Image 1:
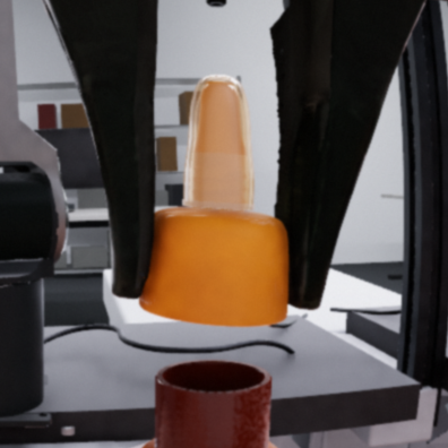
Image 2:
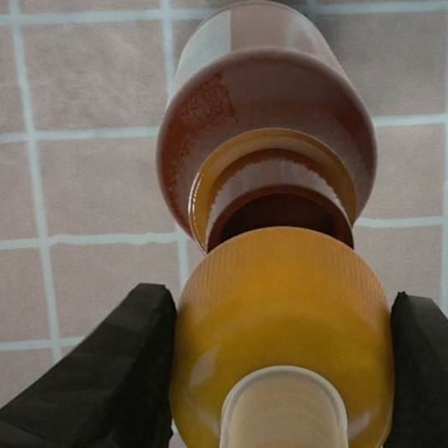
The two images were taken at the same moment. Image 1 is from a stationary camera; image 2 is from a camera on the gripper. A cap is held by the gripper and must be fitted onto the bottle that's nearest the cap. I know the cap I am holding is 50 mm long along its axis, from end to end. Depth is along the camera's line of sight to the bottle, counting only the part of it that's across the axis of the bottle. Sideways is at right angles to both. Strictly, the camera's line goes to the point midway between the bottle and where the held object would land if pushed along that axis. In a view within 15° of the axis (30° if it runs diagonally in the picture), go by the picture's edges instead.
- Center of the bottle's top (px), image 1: (213, 375)
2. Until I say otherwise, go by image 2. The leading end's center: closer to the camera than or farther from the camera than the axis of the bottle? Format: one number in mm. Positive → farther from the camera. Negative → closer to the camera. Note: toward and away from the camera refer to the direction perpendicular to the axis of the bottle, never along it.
5
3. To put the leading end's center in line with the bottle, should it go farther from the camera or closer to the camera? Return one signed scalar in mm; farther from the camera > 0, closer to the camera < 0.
-5
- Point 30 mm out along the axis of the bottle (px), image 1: (215, 230)
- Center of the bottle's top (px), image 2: (280, 253)
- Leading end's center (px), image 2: (283, 322)
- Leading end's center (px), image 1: (212, 311)
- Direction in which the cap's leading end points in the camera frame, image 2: [0.00, -0.27, 0.96]
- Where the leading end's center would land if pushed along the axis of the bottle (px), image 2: (278, 282)
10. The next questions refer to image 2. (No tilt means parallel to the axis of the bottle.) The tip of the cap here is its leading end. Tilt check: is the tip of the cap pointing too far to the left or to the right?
right
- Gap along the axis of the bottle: 13 mm
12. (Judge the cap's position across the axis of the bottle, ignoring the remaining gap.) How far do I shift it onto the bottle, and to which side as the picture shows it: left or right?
1 mm to the right
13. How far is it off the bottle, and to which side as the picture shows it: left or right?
1 mm to the left
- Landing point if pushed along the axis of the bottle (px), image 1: (211, 367)
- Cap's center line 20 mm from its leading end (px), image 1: (219, 216)
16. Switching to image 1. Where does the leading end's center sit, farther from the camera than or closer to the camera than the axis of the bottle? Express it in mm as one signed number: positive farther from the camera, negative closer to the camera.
5
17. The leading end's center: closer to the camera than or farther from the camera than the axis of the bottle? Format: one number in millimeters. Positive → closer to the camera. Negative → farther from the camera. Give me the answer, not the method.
-5
